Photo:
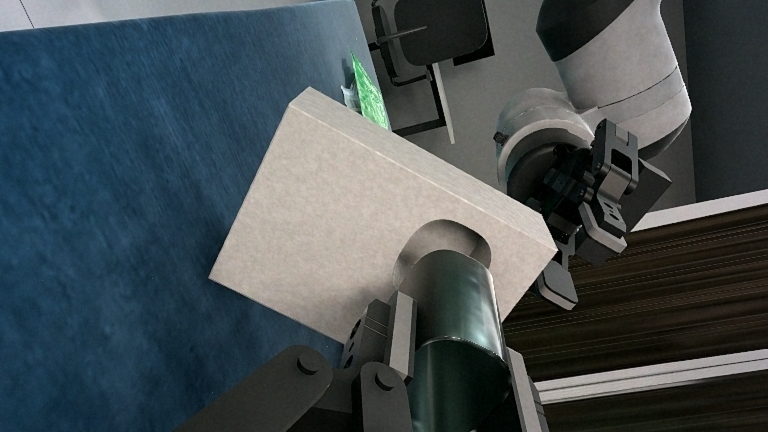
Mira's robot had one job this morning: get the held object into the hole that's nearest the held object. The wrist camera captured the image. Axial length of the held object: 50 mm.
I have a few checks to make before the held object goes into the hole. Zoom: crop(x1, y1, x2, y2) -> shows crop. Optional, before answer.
crop(290, 152, 570, 432)
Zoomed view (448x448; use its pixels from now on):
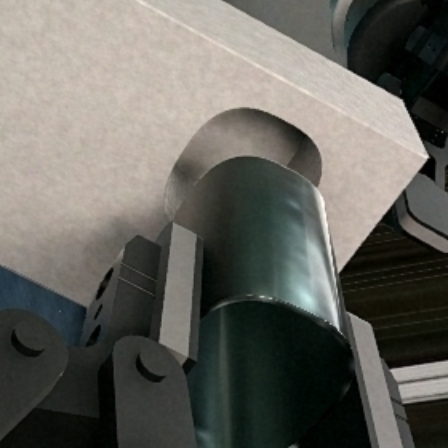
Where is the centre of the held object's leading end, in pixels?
(244,227)
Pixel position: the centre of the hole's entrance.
(241,184)
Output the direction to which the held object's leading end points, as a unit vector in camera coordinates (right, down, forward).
[0.09, -0.42, 0.90]
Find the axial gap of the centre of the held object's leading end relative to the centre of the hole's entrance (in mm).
11 mm
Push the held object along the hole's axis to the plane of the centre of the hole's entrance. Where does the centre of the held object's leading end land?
(243,202)
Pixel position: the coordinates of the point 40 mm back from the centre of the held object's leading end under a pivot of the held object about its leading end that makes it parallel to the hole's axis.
(248,343)
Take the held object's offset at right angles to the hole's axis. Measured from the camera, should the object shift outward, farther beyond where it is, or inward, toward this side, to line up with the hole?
Inward
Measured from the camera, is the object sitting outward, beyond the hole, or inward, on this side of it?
Outward
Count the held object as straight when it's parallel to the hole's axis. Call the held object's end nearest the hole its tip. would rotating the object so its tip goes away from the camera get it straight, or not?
yes
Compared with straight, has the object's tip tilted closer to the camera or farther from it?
Closer to the camera.
